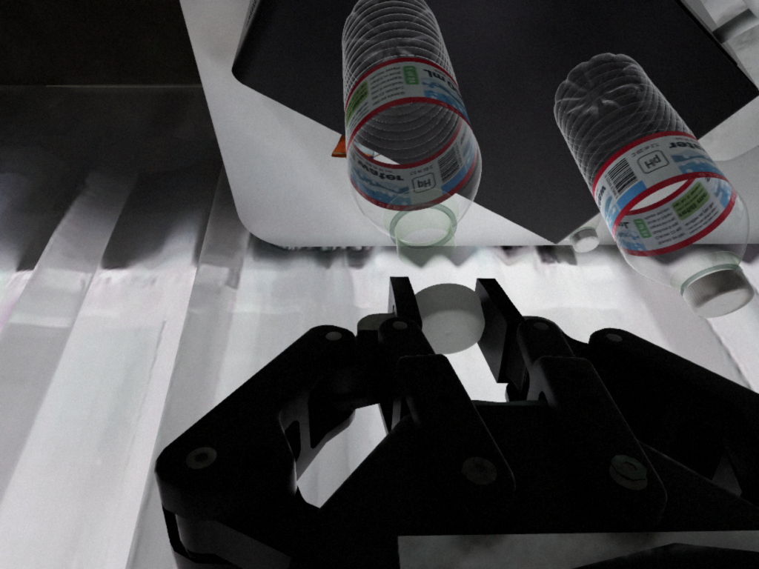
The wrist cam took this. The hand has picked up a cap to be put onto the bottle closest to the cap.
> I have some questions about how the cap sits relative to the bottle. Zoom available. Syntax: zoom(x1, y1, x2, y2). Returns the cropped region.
zoom(310, 170, 500, 360)
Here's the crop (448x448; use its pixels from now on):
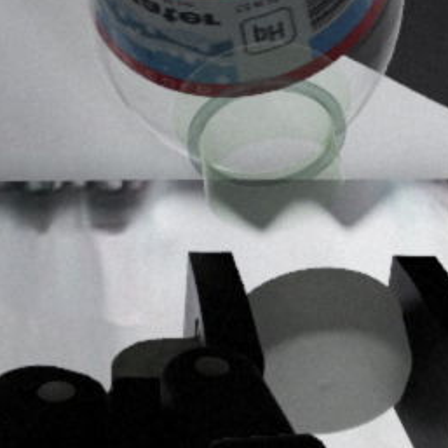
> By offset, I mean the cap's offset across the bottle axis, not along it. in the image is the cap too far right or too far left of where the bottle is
too far right
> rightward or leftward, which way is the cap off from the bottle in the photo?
rightward
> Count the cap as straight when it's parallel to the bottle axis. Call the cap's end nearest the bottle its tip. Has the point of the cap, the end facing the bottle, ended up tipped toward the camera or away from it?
Away from it
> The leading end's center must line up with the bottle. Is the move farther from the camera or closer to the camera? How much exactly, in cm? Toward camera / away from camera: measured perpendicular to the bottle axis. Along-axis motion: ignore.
Closer, 0.19 cm
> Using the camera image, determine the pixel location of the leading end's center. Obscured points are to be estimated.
[313, 329]
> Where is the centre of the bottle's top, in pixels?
[267, 141]
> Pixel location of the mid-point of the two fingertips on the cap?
[305, 306]
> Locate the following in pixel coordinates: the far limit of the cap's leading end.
[322, 382]
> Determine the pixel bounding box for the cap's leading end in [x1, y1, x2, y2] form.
[225, 267, 402, 383]
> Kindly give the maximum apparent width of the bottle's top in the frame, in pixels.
161 px
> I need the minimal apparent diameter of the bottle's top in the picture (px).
110 px
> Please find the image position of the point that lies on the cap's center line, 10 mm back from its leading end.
[322, 379]
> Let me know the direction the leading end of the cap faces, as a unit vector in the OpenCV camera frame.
[-0.04, -0.71, 0.70]
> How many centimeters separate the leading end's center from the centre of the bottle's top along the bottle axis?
3.96 cm
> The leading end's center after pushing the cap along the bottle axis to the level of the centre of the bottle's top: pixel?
[281, 146]
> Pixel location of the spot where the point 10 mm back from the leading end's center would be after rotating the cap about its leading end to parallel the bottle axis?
[323, 383]
